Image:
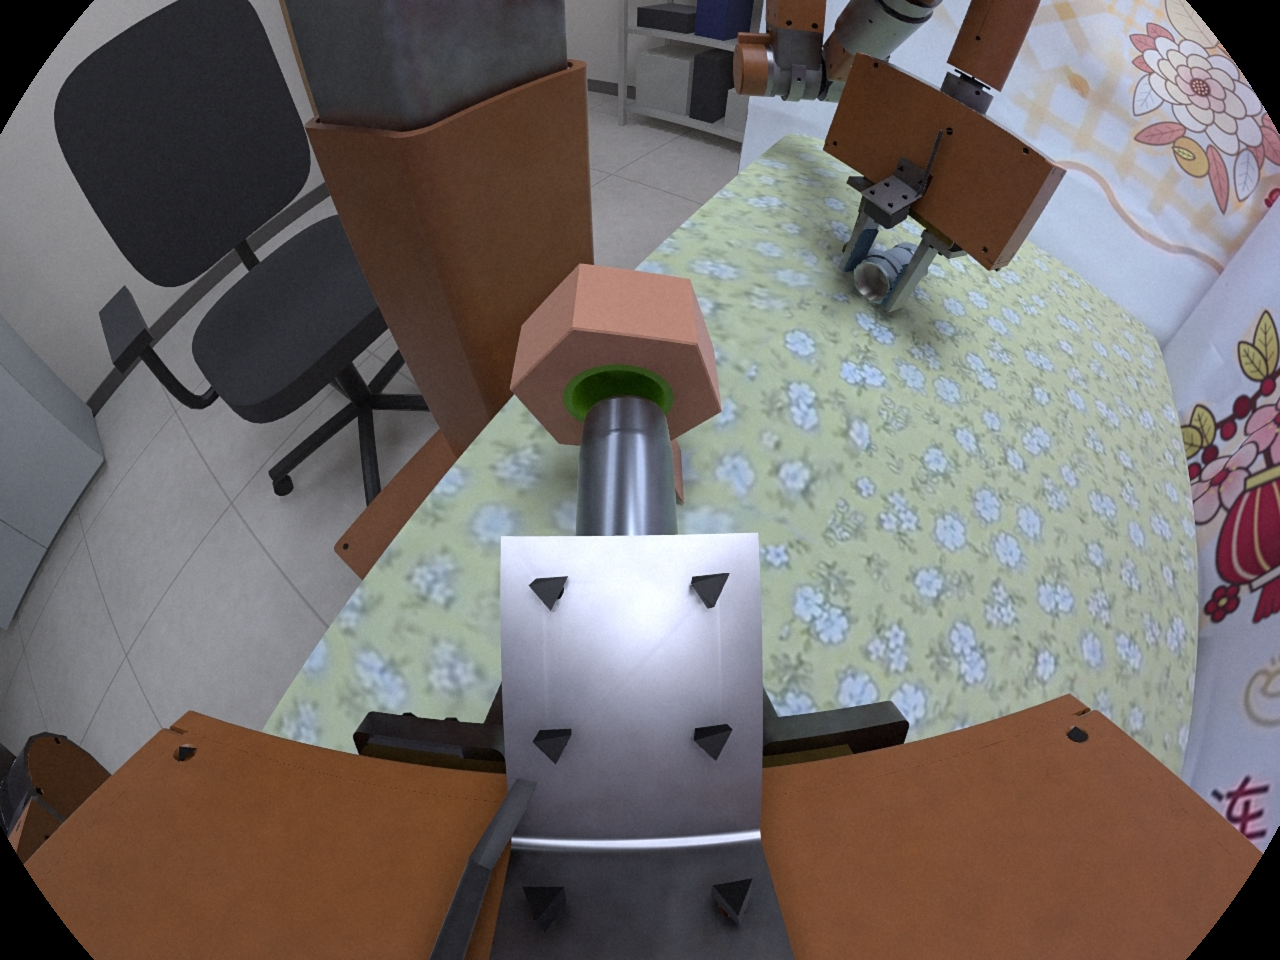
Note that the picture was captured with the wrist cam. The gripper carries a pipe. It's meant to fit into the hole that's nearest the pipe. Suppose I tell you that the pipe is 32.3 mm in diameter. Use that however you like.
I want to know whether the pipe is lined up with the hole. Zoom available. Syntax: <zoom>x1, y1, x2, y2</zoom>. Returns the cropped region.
<zoom>470, 310, 730, 570</zoom>
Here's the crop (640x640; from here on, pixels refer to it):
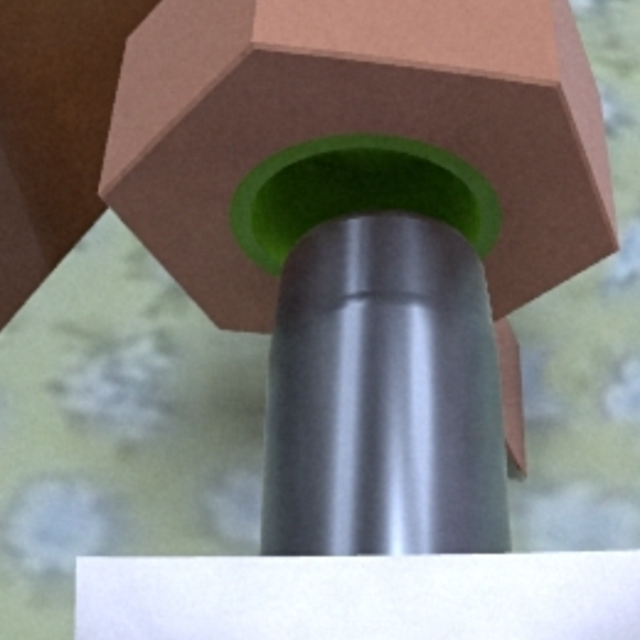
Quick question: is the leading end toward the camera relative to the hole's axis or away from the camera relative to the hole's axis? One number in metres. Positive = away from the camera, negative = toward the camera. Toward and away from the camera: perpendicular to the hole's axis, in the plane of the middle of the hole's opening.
-0.0060
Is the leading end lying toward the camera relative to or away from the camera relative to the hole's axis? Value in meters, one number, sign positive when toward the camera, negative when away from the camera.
0.0060
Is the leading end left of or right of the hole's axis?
right
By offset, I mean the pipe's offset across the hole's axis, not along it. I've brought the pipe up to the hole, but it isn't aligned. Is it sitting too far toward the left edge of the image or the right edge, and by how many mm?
The right edge, 2.7 mm
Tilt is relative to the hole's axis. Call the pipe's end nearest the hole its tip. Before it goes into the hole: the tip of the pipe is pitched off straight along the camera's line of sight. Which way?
Away from the lens
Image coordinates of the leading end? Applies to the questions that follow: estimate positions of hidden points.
x=382, y=269
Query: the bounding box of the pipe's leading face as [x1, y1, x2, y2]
[282, 205, 482, 325]
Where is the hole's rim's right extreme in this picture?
x=481, y=225
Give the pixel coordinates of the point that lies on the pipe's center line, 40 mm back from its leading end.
x=385, y=516
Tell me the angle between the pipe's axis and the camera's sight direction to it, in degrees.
53 degrees
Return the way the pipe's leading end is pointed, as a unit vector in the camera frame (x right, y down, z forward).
[-0.02, -0.87, 0.50]
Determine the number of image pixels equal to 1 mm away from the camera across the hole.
3.8
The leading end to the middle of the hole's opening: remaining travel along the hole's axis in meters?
0.0131 m
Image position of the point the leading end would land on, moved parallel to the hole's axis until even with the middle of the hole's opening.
x=383, y=199
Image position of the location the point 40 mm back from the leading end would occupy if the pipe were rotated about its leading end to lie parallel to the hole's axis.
x=380, y=520
